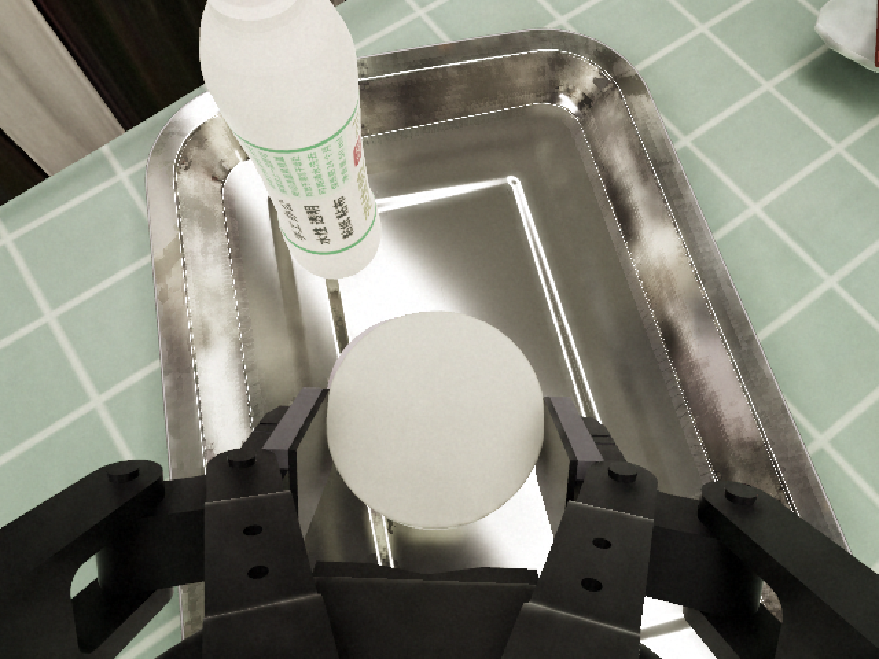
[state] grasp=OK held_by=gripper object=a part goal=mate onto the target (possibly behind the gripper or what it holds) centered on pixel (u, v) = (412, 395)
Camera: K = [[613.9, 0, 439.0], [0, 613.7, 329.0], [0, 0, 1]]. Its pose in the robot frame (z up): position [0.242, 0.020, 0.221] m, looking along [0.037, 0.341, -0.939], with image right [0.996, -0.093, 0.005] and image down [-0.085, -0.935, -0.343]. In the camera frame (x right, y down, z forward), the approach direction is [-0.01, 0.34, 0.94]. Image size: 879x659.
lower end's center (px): (435, 421)
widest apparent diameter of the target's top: 173 px
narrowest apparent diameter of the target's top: 167 px
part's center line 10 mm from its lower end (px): (435, 413)
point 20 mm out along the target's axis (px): (409, 374)
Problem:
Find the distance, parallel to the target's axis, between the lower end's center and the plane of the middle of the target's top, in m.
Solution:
Hard to tell when looking along the axis: about 0.000 to 0.012 m. A look from the side would settle it.
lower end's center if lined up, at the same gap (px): (412, 394)
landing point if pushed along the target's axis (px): (435, 422)
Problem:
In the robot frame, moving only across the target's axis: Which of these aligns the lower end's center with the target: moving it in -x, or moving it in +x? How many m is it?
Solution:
-x, 0.005 m
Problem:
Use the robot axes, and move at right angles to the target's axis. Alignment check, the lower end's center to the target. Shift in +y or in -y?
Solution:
+y
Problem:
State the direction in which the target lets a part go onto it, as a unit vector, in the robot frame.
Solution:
[0.00, 0.00, -1.00]
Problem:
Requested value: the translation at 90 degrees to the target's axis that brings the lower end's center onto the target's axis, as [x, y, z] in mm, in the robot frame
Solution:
[-5.3, 7.8, 0.0]
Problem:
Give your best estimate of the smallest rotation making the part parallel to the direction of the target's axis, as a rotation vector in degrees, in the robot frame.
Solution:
[-1, 0, 0]
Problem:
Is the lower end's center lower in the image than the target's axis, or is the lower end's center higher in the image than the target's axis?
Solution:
lower
